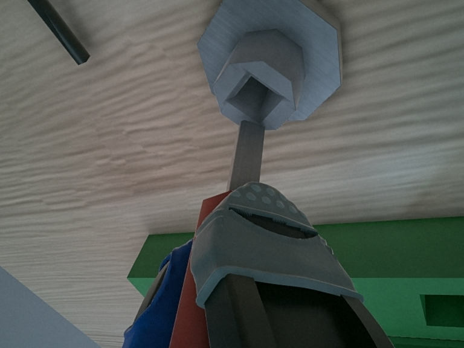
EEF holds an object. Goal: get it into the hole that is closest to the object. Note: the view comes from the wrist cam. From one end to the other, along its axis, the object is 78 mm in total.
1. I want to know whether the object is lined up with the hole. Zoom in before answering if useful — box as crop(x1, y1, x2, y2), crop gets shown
crop(140, 30, 340, 230)
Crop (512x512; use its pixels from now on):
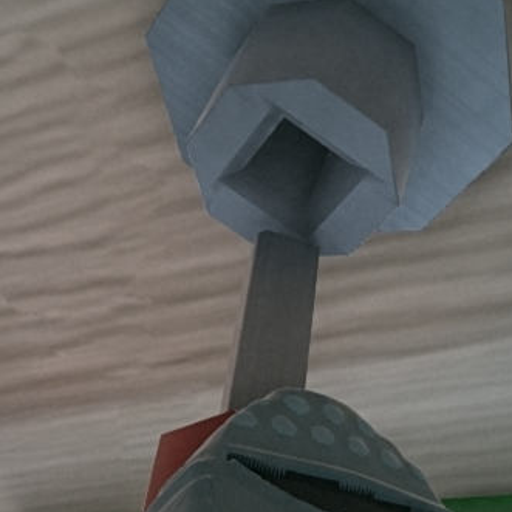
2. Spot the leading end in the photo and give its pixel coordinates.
(282, 252)
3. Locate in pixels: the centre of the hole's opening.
(291, 175)
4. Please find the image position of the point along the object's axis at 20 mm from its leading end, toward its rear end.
(265, 371)
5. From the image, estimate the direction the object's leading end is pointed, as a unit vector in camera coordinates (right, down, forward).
[0.12, -0.71, 0.69]
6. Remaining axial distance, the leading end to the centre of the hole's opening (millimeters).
3 mm
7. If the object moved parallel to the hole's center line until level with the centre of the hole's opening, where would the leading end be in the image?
(288, 236)
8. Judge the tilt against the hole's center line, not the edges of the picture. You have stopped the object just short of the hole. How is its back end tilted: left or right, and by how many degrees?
Right, 8.3°
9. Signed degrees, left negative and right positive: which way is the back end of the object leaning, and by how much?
+8.3°
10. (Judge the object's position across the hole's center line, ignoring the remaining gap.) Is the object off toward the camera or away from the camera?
away from the camera
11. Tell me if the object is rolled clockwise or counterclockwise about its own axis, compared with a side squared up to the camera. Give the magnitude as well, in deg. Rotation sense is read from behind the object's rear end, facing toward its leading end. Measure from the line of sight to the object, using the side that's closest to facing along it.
clockwise, 7.8°
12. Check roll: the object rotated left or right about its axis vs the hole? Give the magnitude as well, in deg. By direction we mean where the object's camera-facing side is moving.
left, 18.9°
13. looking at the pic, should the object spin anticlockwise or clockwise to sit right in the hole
clockwise
